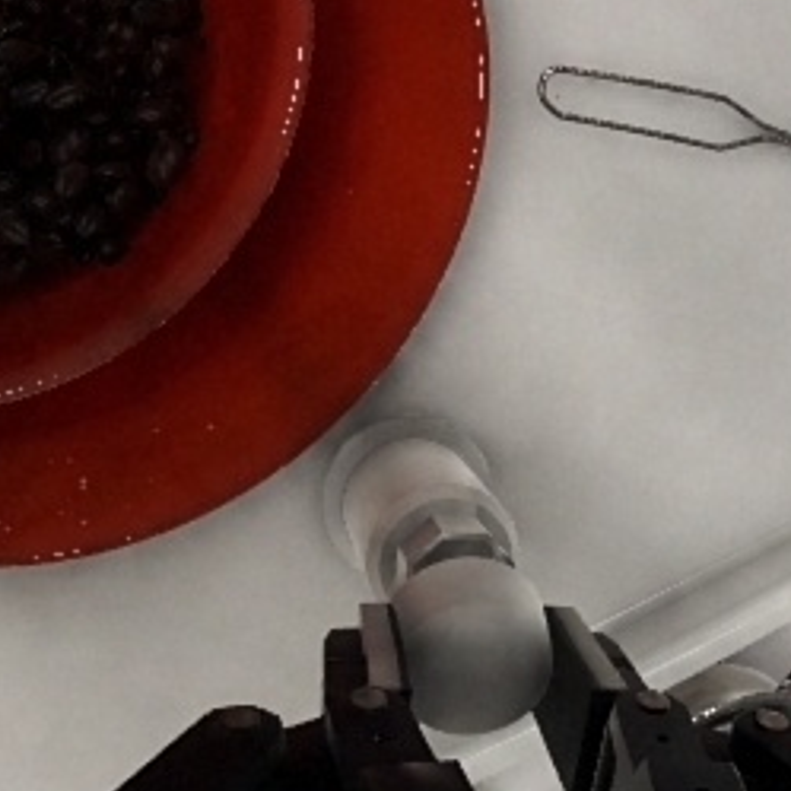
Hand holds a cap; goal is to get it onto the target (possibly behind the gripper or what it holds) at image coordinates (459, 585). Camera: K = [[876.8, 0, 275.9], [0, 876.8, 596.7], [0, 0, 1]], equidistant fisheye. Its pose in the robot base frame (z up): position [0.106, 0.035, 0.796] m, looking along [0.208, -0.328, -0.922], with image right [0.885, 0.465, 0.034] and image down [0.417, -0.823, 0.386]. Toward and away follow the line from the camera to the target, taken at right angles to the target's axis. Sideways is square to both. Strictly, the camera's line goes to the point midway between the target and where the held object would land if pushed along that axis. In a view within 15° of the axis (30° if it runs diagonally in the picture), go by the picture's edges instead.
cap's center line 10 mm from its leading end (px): [471, 660]

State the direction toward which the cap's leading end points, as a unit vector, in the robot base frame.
[-0.01, 0.18, -0.98]
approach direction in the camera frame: [-0.03, -0.39, 0.92]

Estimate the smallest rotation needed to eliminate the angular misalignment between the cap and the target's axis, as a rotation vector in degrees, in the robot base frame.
[-10, -1, 0]
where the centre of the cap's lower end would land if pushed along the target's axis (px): [438, 581]

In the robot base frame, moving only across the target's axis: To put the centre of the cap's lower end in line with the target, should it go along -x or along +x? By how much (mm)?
4.8 mm +x
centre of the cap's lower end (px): [463, 629]
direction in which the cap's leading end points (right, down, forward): [0.04, -0.53, 0.85]

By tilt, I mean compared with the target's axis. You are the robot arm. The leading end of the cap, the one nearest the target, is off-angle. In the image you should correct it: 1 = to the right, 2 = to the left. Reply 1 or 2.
2

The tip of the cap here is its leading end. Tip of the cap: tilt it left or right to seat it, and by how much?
Left by 9°

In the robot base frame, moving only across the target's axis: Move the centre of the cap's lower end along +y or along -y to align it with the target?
+y
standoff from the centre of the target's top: 24.8 mm

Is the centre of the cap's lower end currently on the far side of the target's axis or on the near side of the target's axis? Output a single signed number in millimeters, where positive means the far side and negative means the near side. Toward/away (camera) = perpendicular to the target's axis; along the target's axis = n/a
-3.4

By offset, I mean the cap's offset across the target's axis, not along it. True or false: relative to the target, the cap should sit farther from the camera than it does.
True

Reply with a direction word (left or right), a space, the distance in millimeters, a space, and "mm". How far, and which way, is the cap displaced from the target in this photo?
left 3.8 mm
